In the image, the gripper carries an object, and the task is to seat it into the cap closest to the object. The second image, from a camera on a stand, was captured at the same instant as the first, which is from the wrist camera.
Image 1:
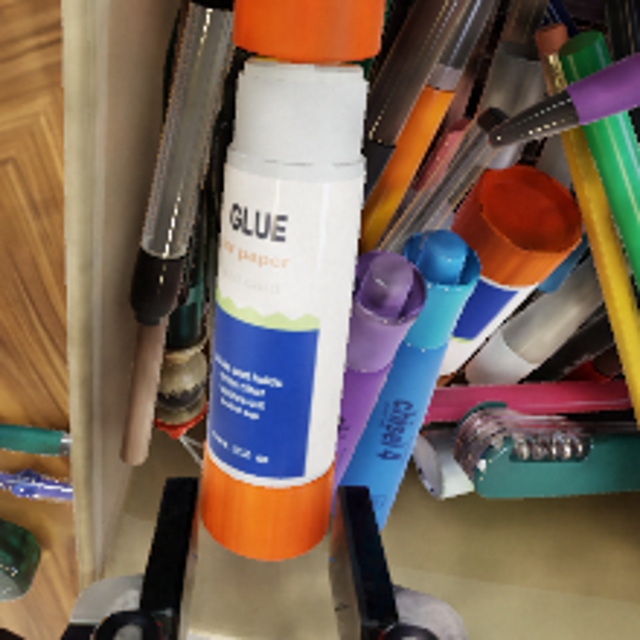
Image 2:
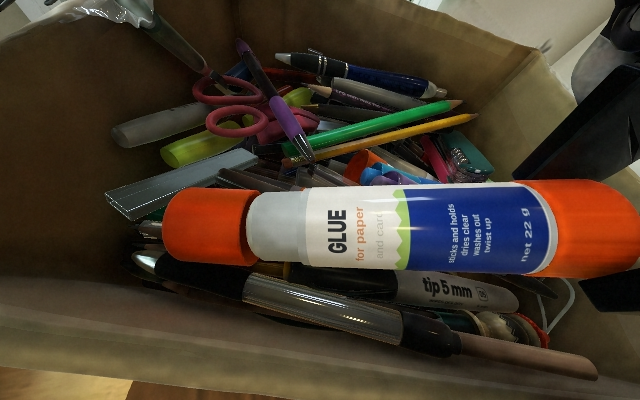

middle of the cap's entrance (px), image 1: (305,46)
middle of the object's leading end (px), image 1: (304,60)
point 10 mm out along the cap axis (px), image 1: (301,98)
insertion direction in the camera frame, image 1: [0.06, -0.95, -0.30]
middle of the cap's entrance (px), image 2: (255,227)
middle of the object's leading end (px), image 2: (260,225)
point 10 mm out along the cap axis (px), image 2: (282,228)
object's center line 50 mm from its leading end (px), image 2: (406,222)
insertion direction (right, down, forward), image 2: [-1.00, -0.03, 0.07]
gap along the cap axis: 2.4 mm
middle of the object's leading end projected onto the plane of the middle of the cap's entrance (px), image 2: (254,225)
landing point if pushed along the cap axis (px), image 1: (305,48)
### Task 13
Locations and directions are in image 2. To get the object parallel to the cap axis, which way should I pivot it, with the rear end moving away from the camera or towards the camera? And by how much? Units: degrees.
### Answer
away, 7.2 degrees
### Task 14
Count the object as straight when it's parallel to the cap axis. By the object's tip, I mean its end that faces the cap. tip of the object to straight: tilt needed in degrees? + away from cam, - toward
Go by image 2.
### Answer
-7.2°
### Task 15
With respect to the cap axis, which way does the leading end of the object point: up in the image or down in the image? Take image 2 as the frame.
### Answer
down
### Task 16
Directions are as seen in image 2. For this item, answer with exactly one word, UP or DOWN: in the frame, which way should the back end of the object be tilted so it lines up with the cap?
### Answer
DOWN
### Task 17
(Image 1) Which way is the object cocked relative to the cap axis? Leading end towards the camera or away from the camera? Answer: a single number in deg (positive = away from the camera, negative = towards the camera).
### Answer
7.8
